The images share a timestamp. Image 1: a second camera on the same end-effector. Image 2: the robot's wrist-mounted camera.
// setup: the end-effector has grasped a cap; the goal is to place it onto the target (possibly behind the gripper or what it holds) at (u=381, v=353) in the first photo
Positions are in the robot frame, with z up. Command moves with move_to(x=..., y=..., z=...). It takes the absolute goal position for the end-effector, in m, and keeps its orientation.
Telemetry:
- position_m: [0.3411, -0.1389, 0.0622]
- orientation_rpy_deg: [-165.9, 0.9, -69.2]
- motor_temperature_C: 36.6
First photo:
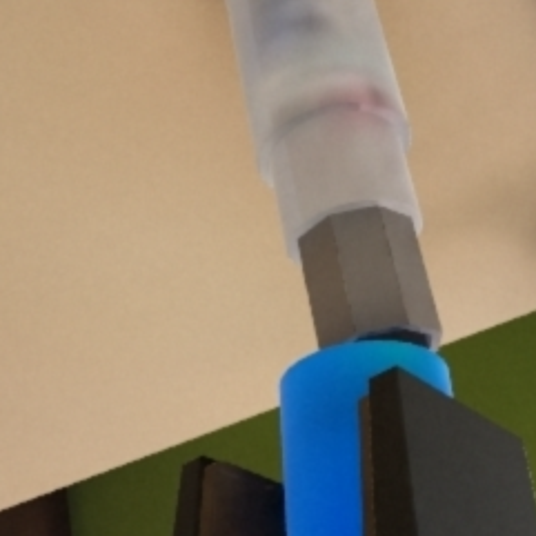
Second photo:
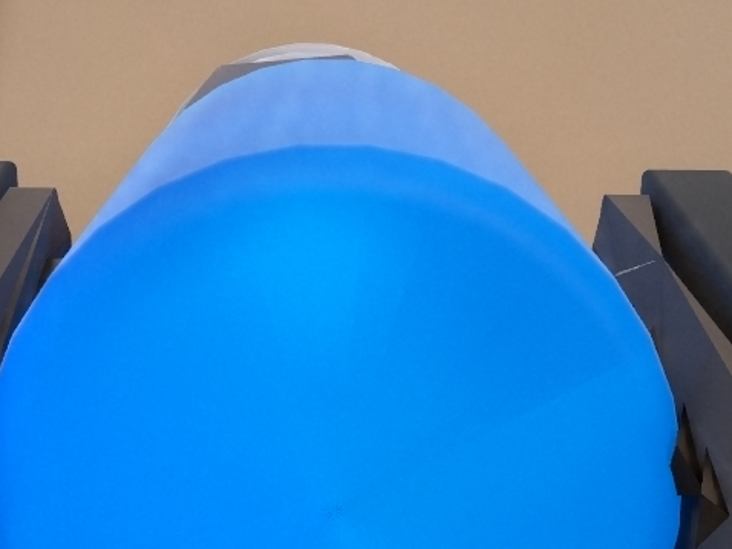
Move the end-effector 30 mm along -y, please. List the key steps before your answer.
Now at [0.3411, -0.1389, 0.0622]
Move by [0.0000, -0.0300, 0.0000]
x: 0.3411 + 0.0000 = 0.3411
y: -0.1389 - 0.0300 = -0.1689
z: 0.0622 + 0.0000 = 0.0622
Answer: move_to(x=0.3411, y=-0.1689, z=0.0622)
